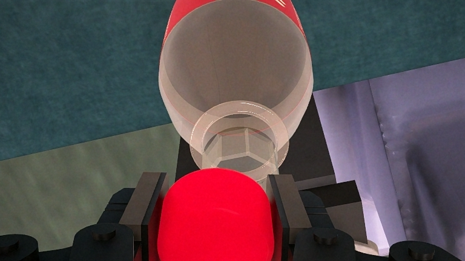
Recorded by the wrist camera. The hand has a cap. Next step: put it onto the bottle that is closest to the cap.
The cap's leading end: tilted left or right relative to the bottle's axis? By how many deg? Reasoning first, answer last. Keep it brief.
Leading end at [216, 208]
10 mm back along its center line: [216, 233]
If it were straight, that would be at [215, 233]
The difference has a component of 0.2 px right
At about 3.88 px/mm, that's 0.2 / 3.88 = 0.1 mm
Its tail end leans asin(0.1 / 10) = 1° that way, so its leading end points left
Final answer: left, 1°
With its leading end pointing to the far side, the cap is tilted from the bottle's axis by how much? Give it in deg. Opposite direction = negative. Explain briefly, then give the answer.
If it were straight, the cap would be seen about 40° from end-on
It's seen about 41° from end-on
Its tail end leans 41 - 40 = 1° to the far side, so its leading end points to the near side
Final answer: -1
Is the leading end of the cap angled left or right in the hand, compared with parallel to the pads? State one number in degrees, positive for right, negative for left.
-1
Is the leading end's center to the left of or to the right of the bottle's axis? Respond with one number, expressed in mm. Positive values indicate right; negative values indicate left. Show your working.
Leading end at [216, 208], bottle at [241, 184]
Gap along the axis ≈ 14.6 mm
Pushed straight on, it lands at [217, 175]
Its miss has a component of 24.3 px left
Scale that way ≈ 3.37 px/mm
Offset = 24.3 / 3.37 = 7.2 mm
Final answer: -7.2
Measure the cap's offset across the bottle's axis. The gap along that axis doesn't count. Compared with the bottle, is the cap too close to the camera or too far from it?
Too close
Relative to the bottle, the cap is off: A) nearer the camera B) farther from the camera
A
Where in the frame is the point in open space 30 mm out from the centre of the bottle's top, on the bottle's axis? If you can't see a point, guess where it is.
[244, 257]
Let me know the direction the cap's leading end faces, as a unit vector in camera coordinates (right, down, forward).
[-0.01, -0.55, 0.84]
